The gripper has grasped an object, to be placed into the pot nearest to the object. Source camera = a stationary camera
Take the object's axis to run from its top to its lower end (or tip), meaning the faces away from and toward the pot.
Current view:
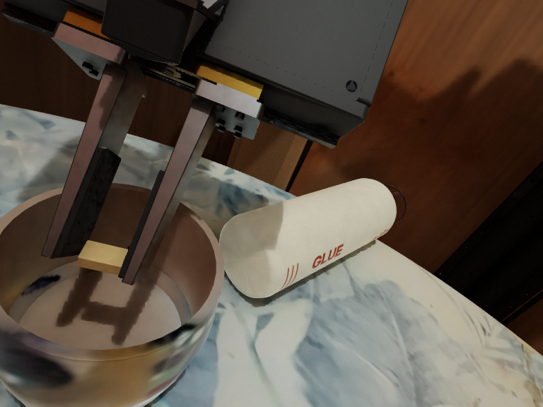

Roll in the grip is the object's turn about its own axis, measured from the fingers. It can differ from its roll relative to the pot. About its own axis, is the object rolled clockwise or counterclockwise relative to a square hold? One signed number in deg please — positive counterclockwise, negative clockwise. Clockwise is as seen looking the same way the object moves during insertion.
8
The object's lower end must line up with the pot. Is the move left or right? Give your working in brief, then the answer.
Lower end at [106, 262], pot at [116, 253]
Gap along the axis ≈ 0.7 mm
Pushed straight in, it lands at [106, 263]
Its miss has a component of 9.2 px left
Scale that way ≈ 2.48 px/mm
Offset = 9.2 / 2.48 = 3.7 mm
Answer: Right
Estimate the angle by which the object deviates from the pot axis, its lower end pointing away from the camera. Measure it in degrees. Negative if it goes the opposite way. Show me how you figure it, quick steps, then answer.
Lower end at [106, 262]
10 mm back along its center line: [108, 247]
If it were straight, that would be at [108, 247]
The difference has a component of 0.0 px towards the camera
At about 1.83 px/mm, that's 0.0 / 1.83 = 0.0 mm
Its top leans asin(0.0 / 10) = 0° that way
Answer: 0
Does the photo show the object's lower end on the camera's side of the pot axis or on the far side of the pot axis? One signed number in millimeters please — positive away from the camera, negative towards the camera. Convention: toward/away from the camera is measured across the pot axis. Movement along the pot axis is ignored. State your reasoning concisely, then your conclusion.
Lower end at [106, 262], pot at [116, 253]
Gap along the axis ≈ 0.7 mm
Pushed straight in, it lands at [106, 263]
Its miss has a component of 11.5 px towards the camera
Scale that way ≈ 1.77 px/mm
Offset = 11.5 / 1.77 = 6.5 mm
Answer: -6.5
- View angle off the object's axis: 39°
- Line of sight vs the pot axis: 41°
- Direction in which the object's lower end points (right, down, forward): [-0.34, 0.74, 0.58]
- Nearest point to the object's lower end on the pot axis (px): [117, 251]
